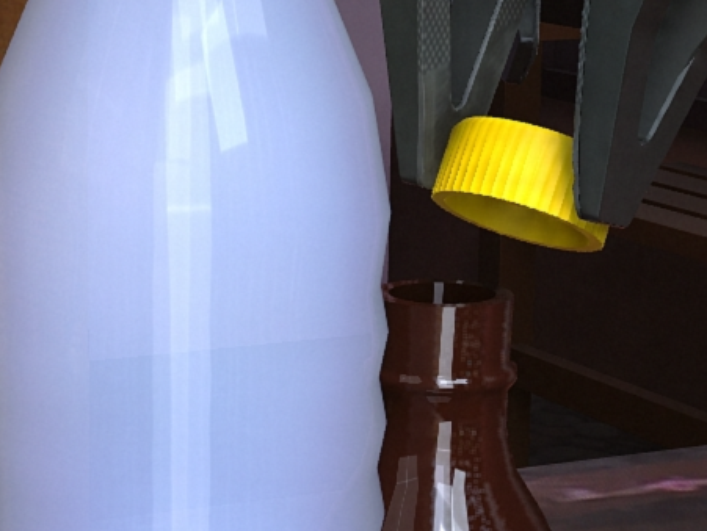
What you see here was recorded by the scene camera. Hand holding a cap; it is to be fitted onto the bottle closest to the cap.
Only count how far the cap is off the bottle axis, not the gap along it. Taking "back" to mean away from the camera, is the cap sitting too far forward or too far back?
too far forward
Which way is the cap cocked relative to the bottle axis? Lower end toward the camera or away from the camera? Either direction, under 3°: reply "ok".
Toward
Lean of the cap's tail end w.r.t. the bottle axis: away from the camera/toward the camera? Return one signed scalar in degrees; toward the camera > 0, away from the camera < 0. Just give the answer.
-21
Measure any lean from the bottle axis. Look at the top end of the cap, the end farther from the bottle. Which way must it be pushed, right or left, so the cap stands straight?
Left
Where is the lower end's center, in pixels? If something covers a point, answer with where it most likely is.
(516, 221)
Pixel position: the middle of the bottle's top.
(442, 293)
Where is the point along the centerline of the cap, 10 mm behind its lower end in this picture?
(533, 168)
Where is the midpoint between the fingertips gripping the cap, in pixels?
(513, 204)
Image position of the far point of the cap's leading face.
(506, 236)
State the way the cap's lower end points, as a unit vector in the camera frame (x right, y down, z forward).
[-0.30, 0.94, -0.13]
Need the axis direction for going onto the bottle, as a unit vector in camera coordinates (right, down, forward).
[-0.01, 0.98, 0.21]
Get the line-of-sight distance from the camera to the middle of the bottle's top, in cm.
46.8 cm
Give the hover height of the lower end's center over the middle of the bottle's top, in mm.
13 mm
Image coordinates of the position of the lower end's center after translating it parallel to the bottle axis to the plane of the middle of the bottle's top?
(514, 297)
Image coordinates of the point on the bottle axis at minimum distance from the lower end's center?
(444, 217)
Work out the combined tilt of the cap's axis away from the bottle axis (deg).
26°
